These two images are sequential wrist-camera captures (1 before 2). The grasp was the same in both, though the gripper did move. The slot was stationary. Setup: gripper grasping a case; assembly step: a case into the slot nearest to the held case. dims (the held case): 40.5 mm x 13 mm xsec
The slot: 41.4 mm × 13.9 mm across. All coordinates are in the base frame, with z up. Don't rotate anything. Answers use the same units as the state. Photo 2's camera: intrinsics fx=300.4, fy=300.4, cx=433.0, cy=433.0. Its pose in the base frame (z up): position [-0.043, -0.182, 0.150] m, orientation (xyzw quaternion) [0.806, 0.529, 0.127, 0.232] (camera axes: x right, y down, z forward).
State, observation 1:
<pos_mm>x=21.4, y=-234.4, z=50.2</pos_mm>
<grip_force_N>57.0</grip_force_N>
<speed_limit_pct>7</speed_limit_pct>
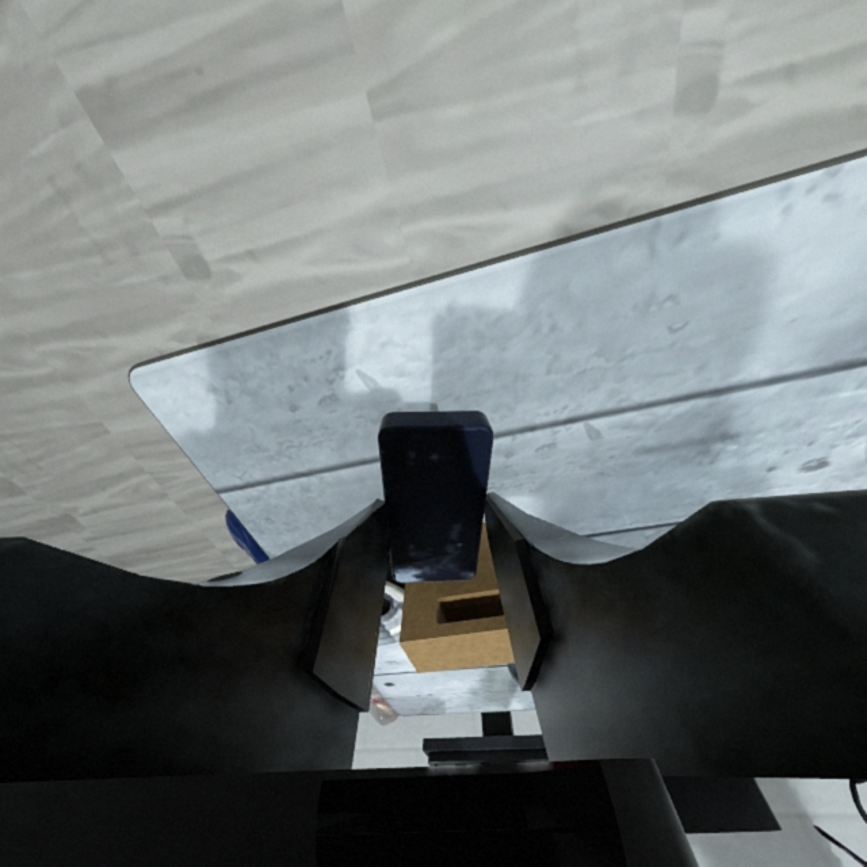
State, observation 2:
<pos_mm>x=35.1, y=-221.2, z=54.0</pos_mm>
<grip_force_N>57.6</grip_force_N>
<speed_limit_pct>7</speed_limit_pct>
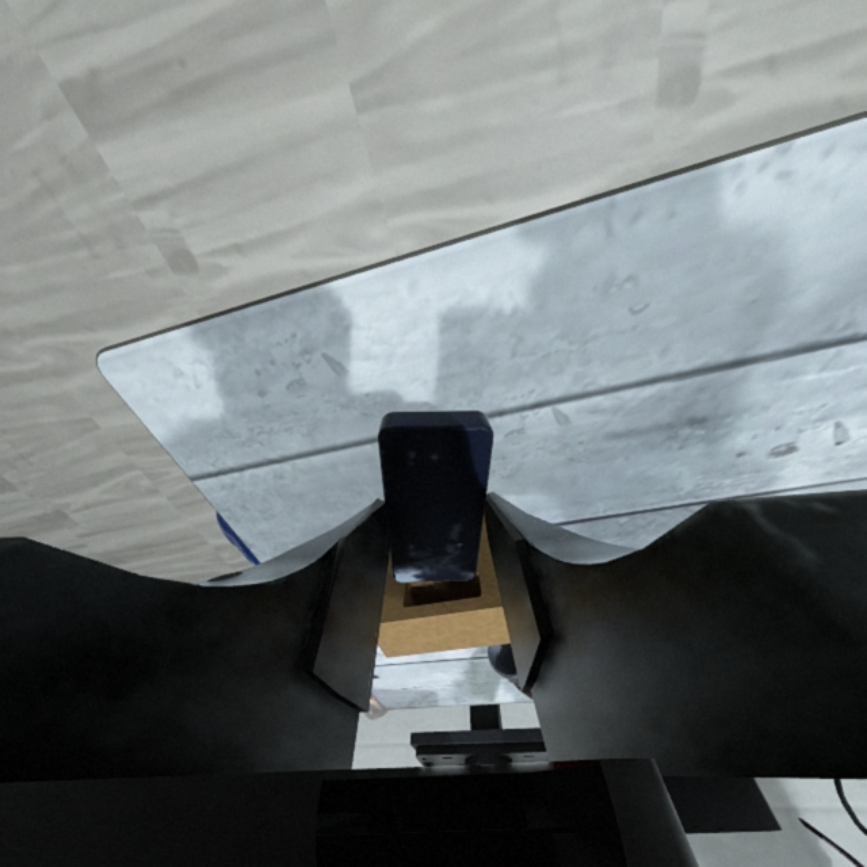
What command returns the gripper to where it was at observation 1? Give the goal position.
x=21.4, y=-234.4, z=50.2
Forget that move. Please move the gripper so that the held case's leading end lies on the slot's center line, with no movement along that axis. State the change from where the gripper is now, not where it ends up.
x=0.0, y=-0.2, z=0.2
